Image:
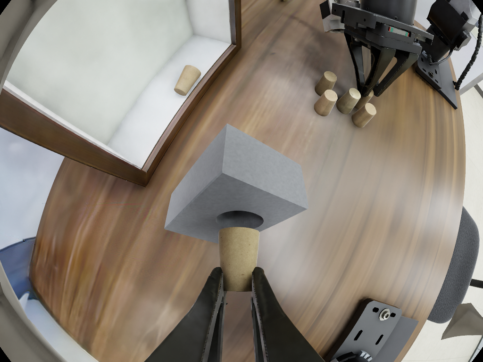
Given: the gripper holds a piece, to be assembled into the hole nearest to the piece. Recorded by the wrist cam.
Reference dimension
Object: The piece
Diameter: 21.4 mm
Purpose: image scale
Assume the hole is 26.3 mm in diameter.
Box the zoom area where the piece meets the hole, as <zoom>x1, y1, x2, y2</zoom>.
<zoom>180, 170, 320, 310</zoom>
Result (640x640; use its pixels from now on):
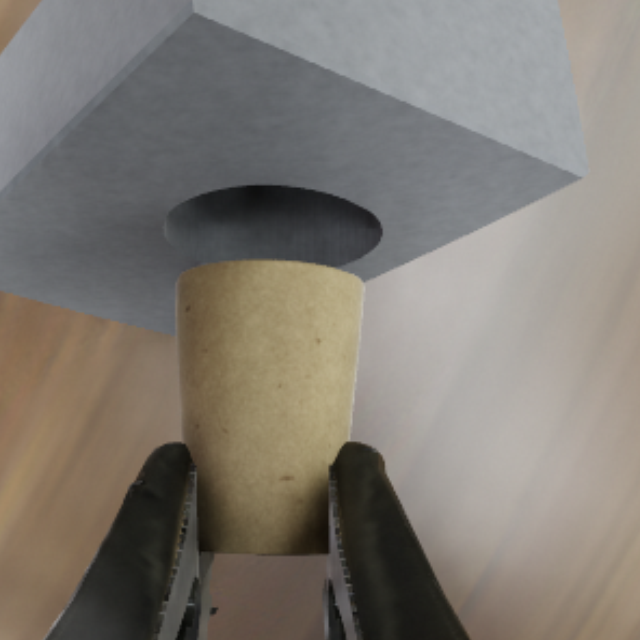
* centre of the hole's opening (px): (272,234)
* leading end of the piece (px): (269,284)
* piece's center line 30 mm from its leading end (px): (263,549)
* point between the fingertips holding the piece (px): (264,478)
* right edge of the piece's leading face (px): (364,286)
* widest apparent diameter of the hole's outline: 218 px
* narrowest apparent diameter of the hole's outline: 89 px
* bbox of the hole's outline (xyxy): [163, 185, 381, 274]
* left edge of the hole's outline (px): (162,230)
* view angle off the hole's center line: 66°
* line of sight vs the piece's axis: 75°
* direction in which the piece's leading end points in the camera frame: [0.02, -0.87, 0.49]
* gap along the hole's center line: 7.7 mm
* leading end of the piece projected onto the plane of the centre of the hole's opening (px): (271,224)

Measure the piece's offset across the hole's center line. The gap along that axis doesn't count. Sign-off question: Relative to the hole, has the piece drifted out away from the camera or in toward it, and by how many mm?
In toward the camera, 3.1 mm

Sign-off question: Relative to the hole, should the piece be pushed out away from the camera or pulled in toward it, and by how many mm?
Out away from the camera, 3.1 mm

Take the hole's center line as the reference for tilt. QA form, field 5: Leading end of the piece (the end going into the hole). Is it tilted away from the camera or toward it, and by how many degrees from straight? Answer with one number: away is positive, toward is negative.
-6°

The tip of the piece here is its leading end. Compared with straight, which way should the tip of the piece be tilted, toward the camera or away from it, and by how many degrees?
Away from the camera, 6°
